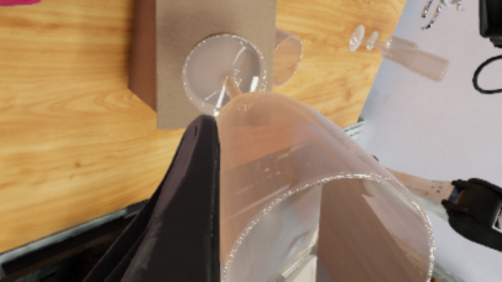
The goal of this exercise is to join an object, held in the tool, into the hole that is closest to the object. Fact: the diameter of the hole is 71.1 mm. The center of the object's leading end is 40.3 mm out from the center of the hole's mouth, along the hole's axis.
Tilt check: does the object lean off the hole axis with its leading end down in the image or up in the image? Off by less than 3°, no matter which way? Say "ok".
ok
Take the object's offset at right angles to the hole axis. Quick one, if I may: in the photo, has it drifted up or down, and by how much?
Up, 3.8 mm
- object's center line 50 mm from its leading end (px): (234, 92)
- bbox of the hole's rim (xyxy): [185, 32, 260, 106]
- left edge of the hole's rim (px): (185, 71)
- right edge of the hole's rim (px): (260, 68)
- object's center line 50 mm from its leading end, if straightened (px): (234, 93)
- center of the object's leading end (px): (225, 76)
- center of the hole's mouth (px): (223, 70)
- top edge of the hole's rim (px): (222, 32)
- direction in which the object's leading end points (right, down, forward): [-0.22, -0.17, 0.96]
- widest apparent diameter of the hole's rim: 76 px
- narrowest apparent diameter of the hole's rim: 73 px
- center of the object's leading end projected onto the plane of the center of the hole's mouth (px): (221, 66)
